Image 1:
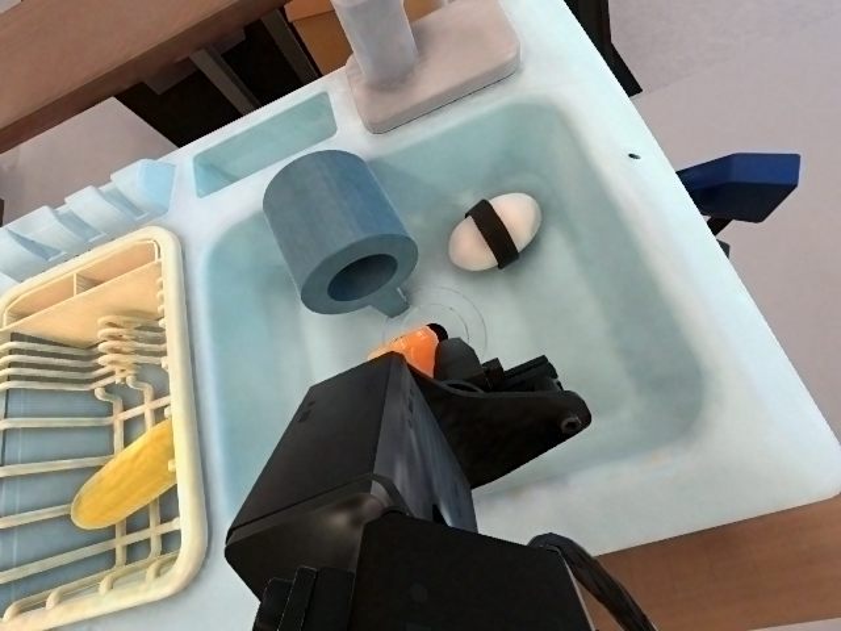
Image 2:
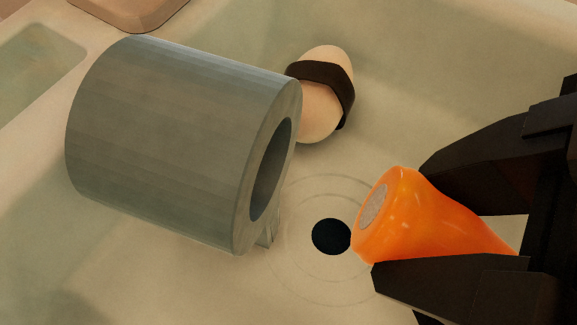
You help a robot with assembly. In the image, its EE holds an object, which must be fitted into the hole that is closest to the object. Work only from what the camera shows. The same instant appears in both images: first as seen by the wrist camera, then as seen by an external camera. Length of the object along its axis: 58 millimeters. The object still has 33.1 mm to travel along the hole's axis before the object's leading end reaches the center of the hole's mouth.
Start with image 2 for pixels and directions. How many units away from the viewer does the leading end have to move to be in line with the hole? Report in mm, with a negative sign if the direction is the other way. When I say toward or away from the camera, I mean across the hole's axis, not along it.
-2.0

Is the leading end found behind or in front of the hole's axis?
behind

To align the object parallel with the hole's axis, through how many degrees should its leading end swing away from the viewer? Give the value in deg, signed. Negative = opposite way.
13

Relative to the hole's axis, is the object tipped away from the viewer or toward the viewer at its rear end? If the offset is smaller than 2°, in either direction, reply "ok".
away

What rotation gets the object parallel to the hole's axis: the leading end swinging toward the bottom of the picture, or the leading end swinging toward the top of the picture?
down
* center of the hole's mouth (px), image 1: (363, 279)
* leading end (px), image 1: (396, 339)
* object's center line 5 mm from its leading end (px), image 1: (402, 350)
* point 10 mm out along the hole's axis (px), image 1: (372, 296)
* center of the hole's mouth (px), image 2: (272, 169)
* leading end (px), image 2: (371, 205)
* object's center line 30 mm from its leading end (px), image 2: (455, 251)
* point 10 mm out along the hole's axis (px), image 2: (301, 179)
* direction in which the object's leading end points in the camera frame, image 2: [-0.88, -0.48, -0.04]
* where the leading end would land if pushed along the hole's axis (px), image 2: (272, 172)
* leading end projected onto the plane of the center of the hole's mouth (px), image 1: (365, 280)
